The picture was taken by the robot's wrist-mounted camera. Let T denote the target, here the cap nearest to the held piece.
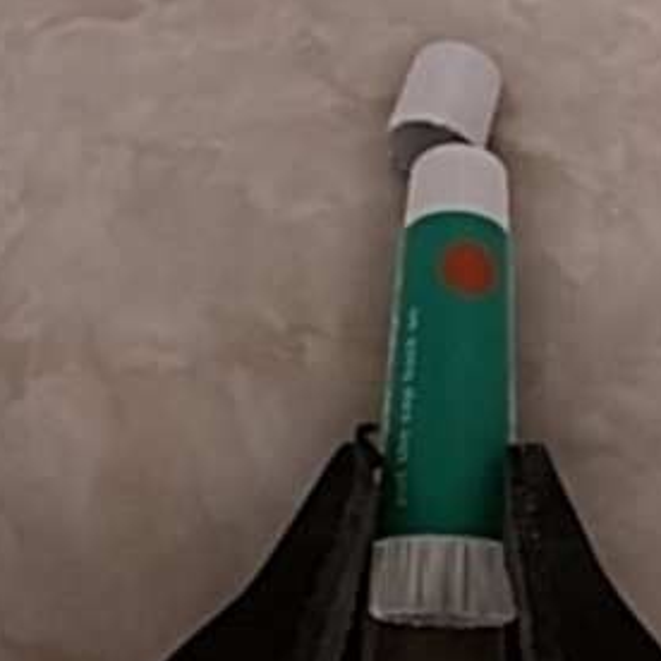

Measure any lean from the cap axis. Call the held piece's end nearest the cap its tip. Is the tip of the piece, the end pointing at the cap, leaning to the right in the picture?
No
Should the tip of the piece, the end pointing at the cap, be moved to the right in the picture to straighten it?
Yes
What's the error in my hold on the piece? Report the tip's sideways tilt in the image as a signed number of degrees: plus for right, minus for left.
-10°
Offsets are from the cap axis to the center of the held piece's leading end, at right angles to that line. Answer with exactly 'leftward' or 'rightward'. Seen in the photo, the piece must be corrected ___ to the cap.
leftward
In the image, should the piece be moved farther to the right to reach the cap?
No
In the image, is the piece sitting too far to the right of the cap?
Yes
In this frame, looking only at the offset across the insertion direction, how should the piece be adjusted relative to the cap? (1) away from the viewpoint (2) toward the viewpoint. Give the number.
1
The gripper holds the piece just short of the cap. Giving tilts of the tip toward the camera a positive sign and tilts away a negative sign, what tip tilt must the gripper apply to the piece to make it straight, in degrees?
+9°
